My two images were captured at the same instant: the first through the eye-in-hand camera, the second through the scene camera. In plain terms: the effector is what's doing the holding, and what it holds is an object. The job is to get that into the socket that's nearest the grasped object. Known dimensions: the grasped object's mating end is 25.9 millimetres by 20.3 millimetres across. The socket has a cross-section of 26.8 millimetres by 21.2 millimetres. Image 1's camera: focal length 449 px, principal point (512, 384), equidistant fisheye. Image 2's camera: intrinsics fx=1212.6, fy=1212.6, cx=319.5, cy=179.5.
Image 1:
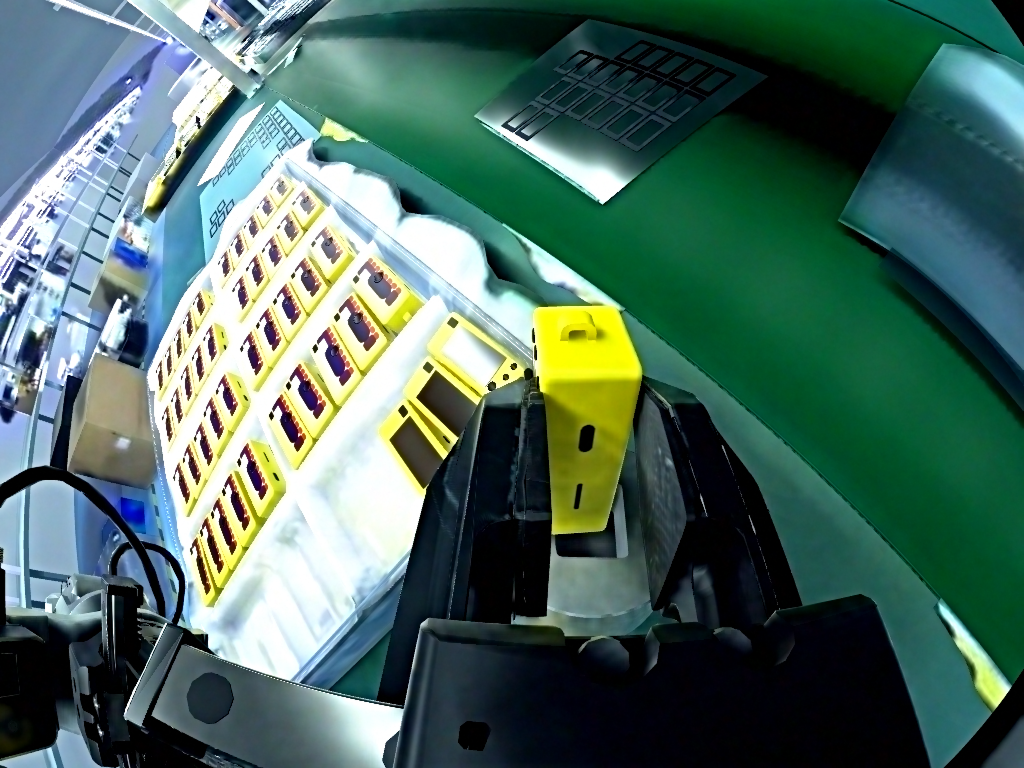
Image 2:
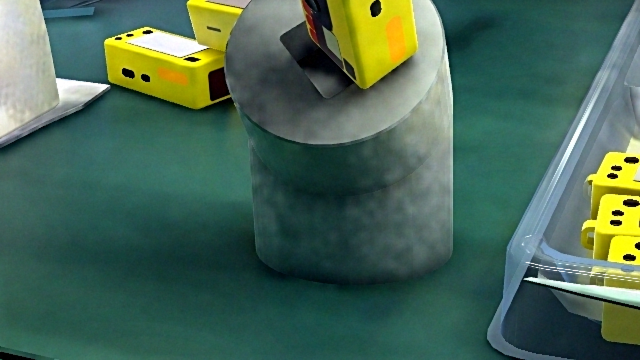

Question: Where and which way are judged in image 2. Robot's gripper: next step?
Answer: Turn the object 6° clockwise, as seen from its back end. Move the object 8.7 mm left and 2.6 mm farther from the camera. Then slide it straight in.
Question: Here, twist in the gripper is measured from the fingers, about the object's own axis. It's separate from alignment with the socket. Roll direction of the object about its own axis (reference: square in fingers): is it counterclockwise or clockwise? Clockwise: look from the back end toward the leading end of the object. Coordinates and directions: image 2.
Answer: counterclockwise
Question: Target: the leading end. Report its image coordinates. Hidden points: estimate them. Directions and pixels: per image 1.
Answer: (567, 499)
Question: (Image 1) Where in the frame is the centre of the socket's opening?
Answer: (590, 518)
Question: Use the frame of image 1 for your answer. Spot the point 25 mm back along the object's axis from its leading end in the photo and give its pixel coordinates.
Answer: (573, 446)
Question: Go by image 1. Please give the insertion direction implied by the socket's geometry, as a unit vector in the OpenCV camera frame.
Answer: [0.00, 0.75, 0.66]
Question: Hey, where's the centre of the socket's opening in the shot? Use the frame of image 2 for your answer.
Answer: (332, 48)
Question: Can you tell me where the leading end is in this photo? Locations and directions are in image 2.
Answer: (364, 45)
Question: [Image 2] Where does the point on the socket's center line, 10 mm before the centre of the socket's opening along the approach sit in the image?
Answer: (327, 28)
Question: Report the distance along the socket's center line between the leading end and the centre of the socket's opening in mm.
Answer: 1.4 mm
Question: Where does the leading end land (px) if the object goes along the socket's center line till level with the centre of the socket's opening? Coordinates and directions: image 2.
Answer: (364, 48)
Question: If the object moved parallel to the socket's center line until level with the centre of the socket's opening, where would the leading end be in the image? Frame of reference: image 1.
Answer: (566, 502)
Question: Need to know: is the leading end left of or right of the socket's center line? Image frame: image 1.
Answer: left
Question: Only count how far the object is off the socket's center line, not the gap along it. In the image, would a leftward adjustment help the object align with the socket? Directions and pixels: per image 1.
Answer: No
